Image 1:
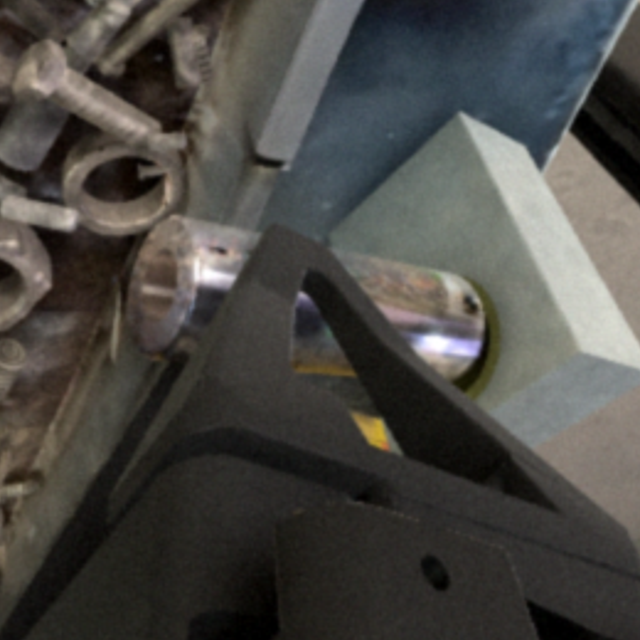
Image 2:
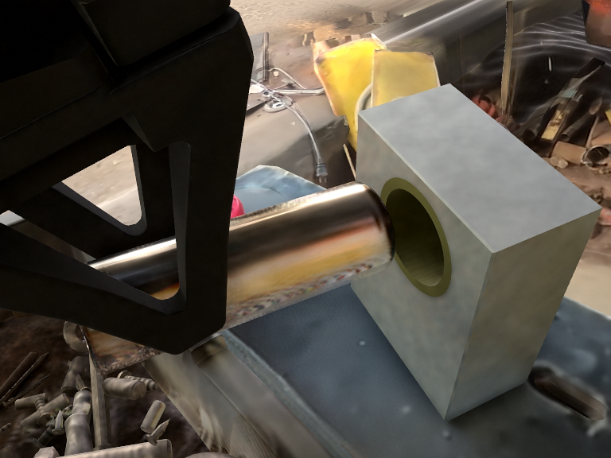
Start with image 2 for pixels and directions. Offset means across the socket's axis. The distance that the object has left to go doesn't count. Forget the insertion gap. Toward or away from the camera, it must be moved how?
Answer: Toward the camera
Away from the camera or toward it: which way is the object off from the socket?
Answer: away
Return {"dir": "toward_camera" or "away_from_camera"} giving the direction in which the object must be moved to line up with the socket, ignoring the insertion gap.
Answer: {"dir": "toward_camera"}
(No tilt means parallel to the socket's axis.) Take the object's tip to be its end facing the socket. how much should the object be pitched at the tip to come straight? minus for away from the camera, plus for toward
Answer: +6°
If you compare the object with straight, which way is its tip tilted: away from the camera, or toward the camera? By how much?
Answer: Away from the camera, 6 degrees
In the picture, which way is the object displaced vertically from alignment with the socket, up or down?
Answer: Up
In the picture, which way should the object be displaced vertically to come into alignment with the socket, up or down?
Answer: Down
